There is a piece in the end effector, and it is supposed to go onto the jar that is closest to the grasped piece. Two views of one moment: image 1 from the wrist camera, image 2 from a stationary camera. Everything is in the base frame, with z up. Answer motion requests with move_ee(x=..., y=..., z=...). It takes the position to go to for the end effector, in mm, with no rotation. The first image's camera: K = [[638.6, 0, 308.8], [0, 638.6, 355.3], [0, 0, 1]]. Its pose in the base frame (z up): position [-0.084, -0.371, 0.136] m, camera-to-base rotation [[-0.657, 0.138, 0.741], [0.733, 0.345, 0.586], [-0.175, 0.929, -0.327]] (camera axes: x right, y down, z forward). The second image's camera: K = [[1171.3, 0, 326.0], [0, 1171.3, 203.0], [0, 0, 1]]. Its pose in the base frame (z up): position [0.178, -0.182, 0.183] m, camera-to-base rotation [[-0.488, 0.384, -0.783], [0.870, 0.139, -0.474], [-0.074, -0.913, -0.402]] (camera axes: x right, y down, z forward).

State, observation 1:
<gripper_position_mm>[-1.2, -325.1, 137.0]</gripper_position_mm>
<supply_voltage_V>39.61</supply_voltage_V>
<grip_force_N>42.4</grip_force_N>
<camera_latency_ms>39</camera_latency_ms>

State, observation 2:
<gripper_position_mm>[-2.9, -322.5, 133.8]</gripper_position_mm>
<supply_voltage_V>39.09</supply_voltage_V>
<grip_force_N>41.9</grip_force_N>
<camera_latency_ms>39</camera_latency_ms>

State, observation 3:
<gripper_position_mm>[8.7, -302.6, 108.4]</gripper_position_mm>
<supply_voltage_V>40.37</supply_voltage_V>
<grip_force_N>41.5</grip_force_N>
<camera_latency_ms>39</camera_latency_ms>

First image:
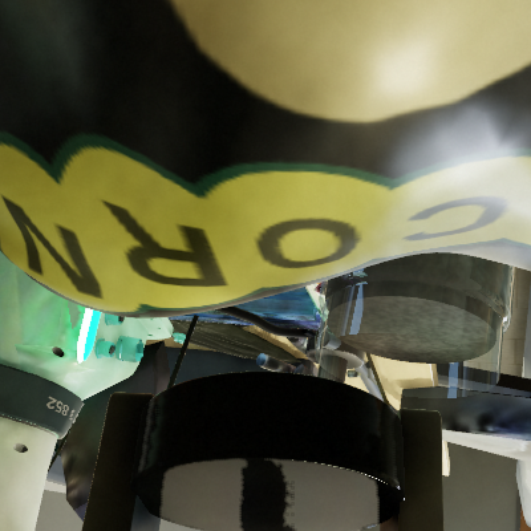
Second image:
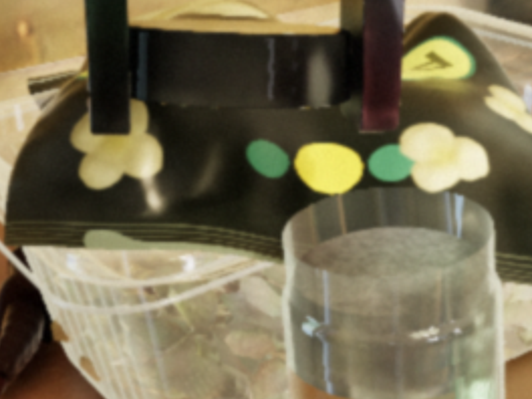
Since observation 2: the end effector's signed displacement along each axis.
[11.6, 19.9, -25.4]

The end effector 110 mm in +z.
move_ee(x=8.7, y=-302.6, z=218.4)

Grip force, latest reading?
41.5 N
